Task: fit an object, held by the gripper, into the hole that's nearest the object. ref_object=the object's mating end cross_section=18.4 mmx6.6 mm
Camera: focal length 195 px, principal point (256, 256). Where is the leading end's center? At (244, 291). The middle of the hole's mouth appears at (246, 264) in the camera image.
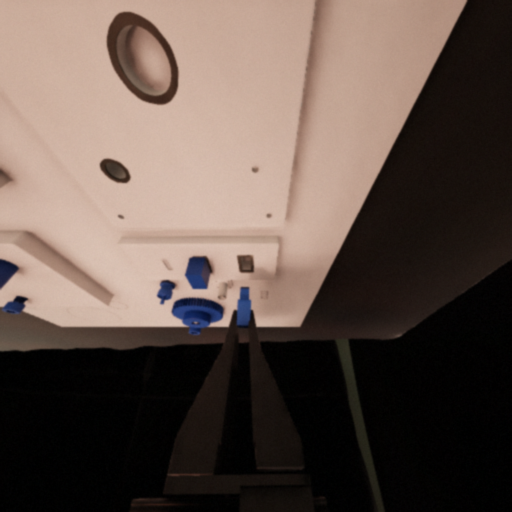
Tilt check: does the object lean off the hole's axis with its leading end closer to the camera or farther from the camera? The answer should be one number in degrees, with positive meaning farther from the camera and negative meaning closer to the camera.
-8

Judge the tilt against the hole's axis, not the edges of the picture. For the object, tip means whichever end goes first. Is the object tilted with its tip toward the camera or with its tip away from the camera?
It's tilted 8° with its tip toward the camera.

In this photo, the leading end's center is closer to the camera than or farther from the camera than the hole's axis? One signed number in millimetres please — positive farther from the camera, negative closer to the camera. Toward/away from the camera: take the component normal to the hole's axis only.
5.9

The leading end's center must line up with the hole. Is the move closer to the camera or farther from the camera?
Closer

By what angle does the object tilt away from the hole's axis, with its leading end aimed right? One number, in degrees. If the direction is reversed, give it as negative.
-1

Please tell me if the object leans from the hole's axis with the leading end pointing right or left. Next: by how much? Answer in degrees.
Left, 1°
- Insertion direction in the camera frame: [0.00, -0.79, 0.61]
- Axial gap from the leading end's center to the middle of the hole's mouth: 21.0 mm
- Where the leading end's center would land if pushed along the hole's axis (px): (245, 268)
